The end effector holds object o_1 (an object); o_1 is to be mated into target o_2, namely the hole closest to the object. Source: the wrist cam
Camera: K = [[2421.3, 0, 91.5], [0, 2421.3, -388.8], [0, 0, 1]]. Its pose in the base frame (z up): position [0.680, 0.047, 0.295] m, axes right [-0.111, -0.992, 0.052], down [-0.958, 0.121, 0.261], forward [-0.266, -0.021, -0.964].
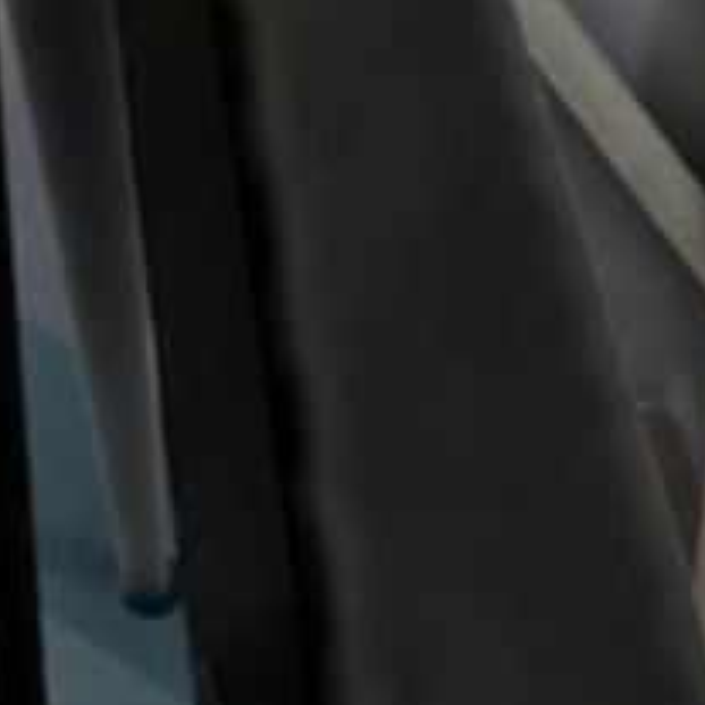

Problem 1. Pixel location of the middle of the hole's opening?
(152, 585)

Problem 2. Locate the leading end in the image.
(146, 579)

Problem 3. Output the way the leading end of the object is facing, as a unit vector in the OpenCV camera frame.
[0.05, 0.57, 0.82]

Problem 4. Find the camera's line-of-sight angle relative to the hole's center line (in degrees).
27°

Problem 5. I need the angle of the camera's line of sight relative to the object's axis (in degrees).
13°

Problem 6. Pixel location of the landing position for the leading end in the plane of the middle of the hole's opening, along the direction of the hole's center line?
(147, 586)

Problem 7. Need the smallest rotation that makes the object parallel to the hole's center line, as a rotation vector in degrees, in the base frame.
[0, 13, 0]

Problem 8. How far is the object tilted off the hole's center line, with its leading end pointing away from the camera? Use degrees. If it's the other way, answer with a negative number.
+13

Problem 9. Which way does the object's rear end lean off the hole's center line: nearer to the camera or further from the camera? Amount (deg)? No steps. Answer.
Nearer, 13°

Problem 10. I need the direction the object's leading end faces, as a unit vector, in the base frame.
[-0.77, 0.00, -0.64]

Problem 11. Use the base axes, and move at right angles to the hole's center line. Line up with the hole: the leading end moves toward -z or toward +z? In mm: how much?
-z, 0.1 mm
